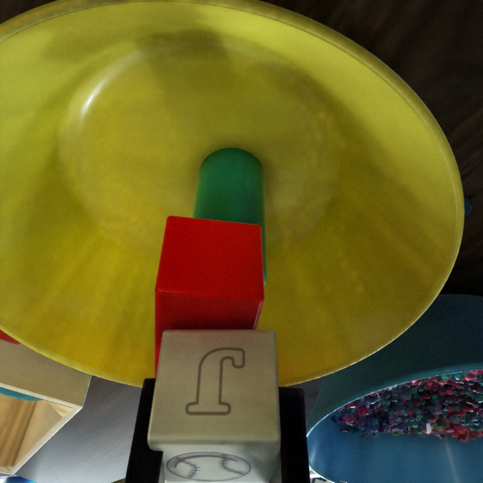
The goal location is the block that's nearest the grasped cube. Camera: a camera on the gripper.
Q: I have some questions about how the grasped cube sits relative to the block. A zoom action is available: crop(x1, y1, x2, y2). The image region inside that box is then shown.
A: crop(70, 183, 370, 483)
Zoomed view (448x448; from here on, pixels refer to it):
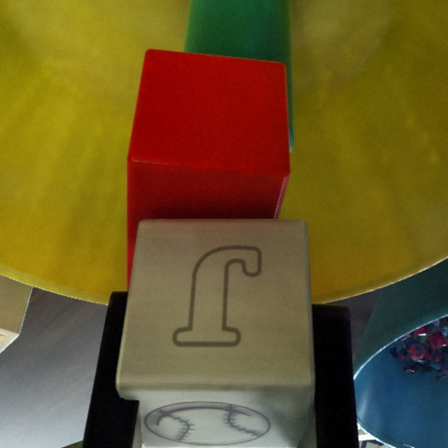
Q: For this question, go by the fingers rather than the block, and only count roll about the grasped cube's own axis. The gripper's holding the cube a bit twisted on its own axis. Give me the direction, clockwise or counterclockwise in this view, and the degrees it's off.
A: Counterclockwise, 7°
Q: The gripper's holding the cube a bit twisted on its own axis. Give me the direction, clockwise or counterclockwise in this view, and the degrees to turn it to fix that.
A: Clockwise, 7°
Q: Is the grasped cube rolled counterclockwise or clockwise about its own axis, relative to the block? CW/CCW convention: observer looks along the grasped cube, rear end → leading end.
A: counterclockwise
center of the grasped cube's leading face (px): [227, 258]
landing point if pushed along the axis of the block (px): [228, 243]
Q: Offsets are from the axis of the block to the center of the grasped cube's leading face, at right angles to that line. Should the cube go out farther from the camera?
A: Yes
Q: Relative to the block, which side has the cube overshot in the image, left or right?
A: Right
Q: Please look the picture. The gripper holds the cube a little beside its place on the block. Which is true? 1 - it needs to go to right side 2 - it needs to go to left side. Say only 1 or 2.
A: 2
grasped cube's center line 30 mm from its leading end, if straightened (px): [218, 418]
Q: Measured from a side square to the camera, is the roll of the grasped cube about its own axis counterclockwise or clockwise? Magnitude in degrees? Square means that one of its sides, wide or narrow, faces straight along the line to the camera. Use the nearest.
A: counterclockwise, 5 degrees
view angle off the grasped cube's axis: 60 degrees
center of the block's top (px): [197, 257]
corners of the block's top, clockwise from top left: [124, 157], [292, 173], [249, 329], [125, 319]
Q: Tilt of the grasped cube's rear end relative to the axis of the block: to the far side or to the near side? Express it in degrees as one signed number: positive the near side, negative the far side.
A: -1
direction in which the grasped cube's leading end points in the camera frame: [0.01, -0.71, 0.70]
